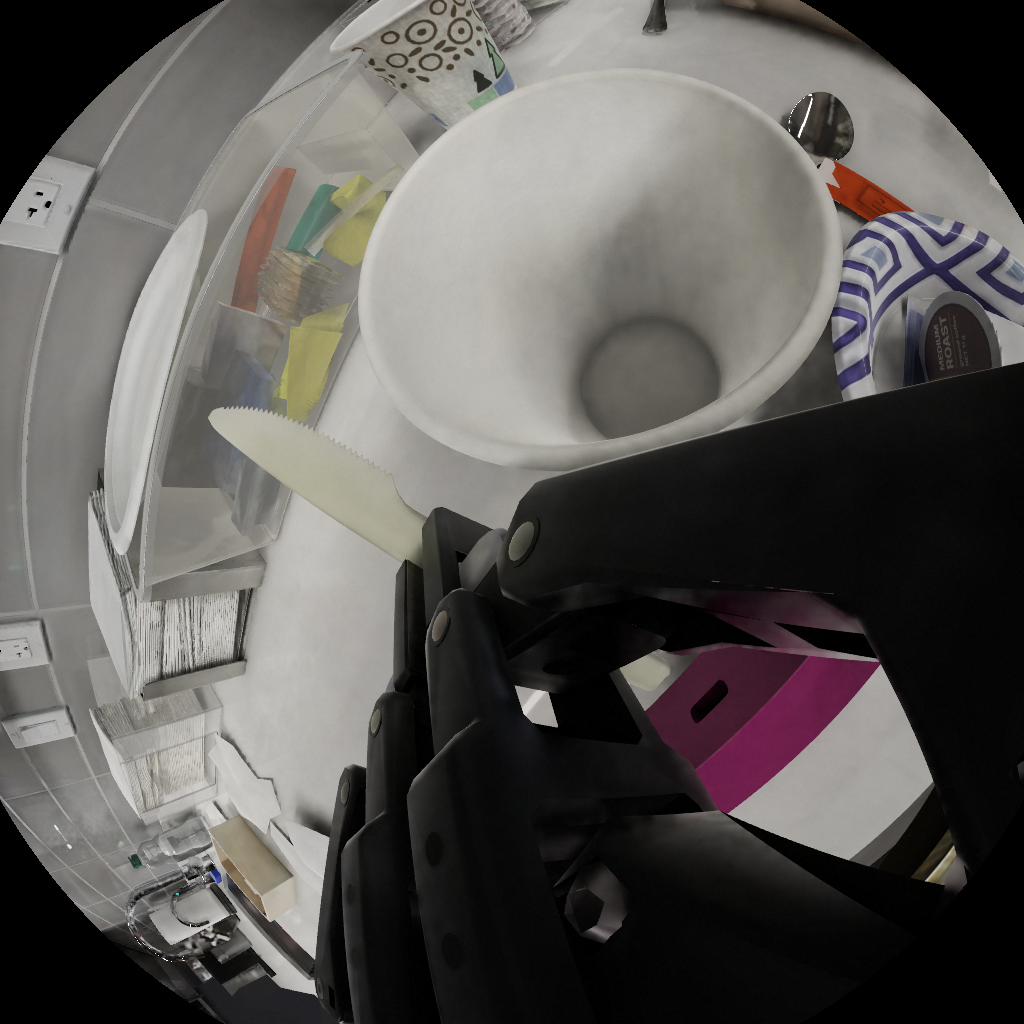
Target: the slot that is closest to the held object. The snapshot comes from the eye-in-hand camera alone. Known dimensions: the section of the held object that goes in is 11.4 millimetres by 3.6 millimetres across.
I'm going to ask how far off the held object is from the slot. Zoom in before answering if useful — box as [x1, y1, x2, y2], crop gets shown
[610, 620, 750, 760]
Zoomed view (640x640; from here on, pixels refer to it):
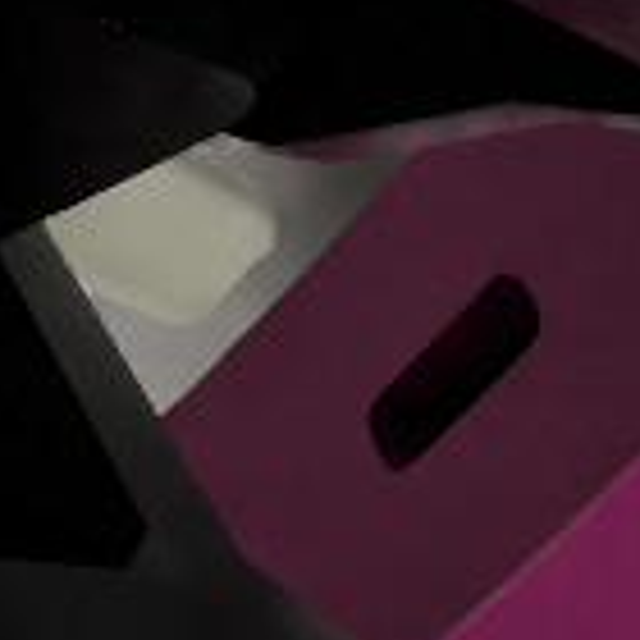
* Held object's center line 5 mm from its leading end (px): (179, 240)
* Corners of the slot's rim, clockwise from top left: (510, 258), (550, 325), (391, 484), (359, 413)
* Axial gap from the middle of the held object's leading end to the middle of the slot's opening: 17.2 mm
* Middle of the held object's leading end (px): (237, 269)
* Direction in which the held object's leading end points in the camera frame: [0.85, 0.52, 0.09]
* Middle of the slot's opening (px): (452, 372)
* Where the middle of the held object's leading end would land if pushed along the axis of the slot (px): (415, 356)
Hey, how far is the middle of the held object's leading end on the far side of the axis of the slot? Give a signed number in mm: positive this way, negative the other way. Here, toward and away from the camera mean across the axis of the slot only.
4.1
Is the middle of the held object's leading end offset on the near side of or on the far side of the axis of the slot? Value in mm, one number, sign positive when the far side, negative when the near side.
4.1
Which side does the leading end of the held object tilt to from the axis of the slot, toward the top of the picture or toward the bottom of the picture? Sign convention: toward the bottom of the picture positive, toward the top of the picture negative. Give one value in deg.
0
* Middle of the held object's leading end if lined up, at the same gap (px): (272, 285)
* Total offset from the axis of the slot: 4.1 mm
